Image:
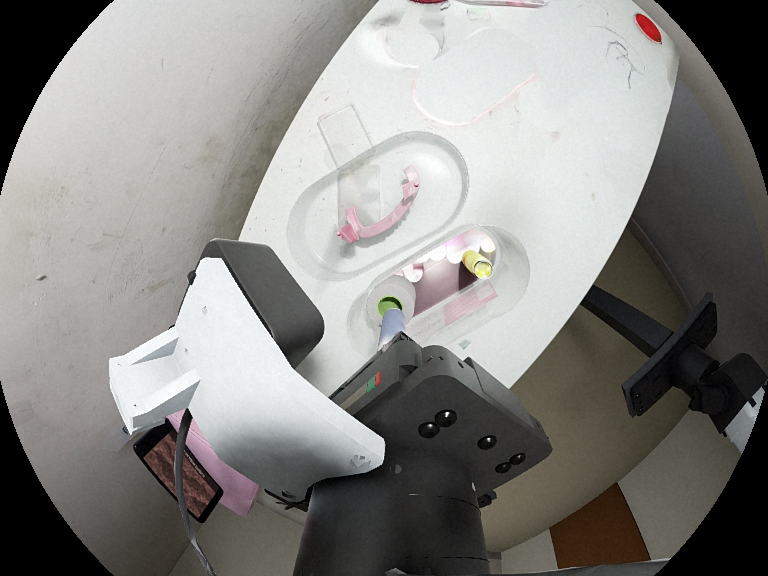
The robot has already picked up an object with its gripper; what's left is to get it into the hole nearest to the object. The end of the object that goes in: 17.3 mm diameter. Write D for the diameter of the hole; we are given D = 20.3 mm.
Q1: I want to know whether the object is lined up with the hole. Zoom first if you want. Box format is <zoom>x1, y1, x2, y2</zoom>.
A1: <zoom>340, 250, 440, 350</zoom>
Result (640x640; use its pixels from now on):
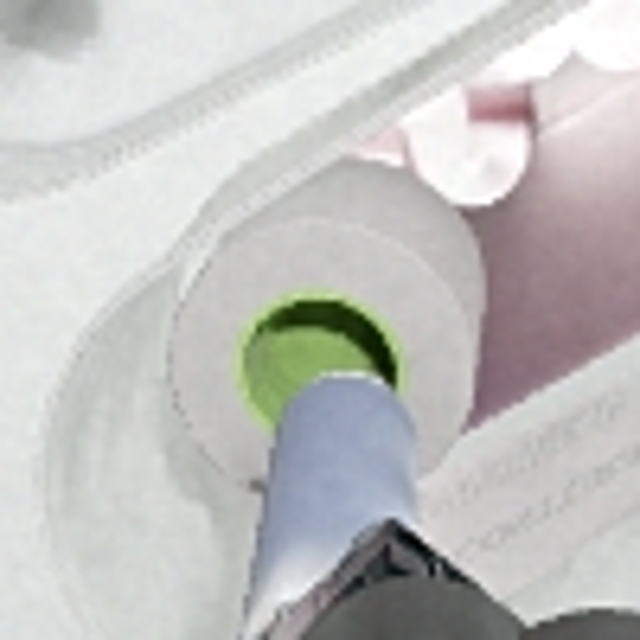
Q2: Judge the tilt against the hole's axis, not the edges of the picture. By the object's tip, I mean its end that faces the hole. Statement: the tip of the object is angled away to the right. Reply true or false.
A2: false
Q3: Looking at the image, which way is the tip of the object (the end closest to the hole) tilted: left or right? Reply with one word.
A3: left
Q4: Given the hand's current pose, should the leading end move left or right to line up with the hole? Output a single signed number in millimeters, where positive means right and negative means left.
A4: -5.4
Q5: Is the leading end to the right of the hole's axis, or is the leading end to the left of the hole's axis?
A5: right
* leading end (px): (347,422)
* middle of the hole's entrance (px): (319,371)
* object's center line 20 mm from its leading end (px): (340,491)
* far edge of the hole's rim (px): (298,438)
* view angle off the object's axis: 23°
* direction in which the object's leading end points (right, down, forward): [0.08, -0.29, 0.95]
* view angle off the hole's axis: 22°
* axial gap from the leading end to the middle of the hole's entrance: 14.8 mm
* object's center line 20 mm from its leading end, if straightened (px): (327,489)
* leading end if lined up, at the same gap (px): (304,413)
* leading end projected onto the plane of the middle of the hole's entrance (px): (360,380)
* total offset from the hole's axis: 5.4 mm
